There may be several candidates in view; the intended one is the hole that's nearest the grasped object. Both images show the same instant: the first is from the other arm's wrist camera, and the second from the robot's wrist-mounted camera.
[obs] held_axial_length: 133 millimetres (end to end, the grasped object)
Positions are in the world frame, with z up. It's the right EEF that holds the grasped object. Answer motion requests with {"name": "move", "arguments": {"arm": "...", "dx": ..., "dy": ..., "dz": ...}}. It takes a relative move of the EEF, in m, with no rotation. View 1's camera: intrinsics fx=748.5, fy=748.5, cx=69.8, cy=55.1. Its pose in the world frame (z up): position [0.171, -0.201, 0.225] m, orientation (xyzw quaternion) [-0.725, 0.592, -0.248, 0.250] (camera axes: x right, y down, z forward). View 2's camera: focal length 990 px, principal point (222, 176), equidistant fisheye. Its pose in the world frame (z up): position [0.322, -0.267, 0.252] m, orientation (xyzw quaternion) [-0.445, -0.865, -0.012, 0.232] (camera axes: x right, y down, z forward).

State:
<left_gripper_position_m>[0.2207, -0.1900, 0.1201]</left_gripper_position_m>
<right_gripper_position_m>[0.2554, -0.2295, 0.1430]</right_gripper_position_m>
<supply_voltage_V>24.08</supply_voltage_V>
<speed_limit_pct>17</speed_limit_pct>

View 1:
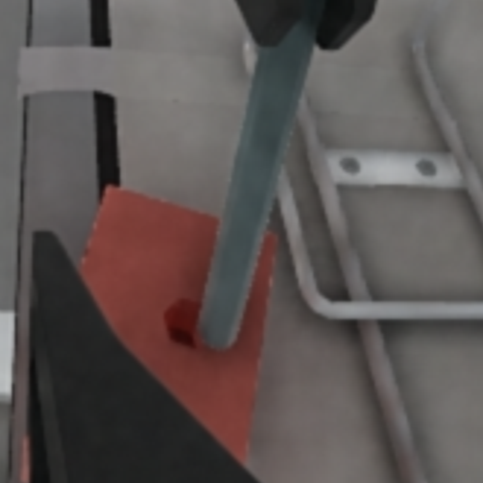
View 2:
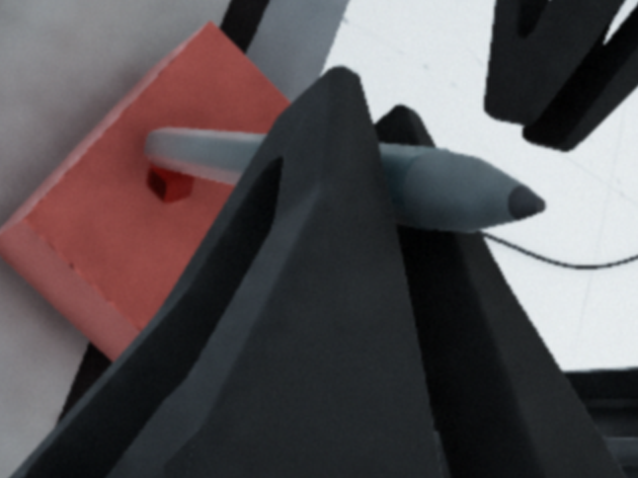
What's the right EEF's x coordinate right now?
0.2554 m
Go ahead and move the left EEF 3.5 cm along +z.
{"name": "move", "arguments": {"arm": "left", "dx": 0.0000, "dy": 0.0000, "dz": 0.0350}}
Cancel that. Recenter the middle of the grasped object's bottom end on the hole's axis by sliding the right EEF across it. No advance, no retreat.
{"name": "move", "arguments": {"arm": "right", "dx": 0.0029, "dy": 0.0059, "dz": 0.0000}}
